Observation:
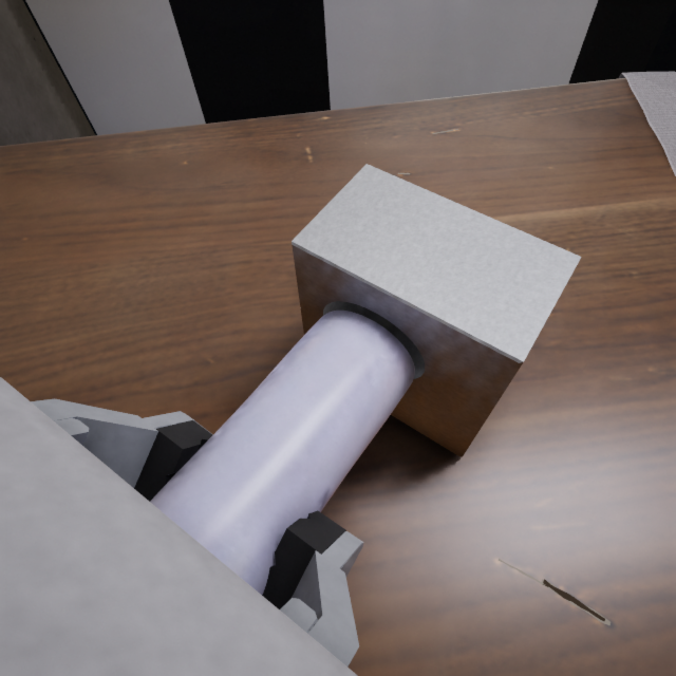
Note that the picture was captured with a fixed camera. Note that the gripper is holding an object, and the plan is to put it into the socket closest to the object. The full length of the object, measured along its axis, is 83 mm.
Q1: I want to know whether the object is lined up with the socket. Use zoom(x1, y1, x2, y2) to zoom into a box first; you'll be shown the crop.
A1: zoom(140, 250, 530, 640)
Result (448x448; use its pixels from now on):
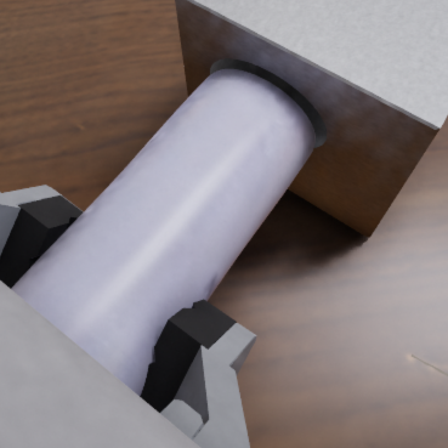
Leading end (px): (260, 112)
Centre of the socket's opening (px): (266, 105)
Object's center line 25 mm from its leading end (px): (207, 177)
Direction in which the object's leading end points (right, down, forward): [0.56, -0.65, 0.52]
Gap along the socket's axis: 3 mm
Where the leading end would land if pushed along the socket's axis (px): (266, 105)
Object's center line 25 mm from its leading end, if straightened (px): (207, 182)

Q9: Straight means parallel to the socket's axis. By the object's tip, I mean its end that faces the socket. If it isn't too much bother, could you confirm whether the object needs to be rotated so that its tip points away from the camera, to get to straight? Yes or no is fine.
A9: No
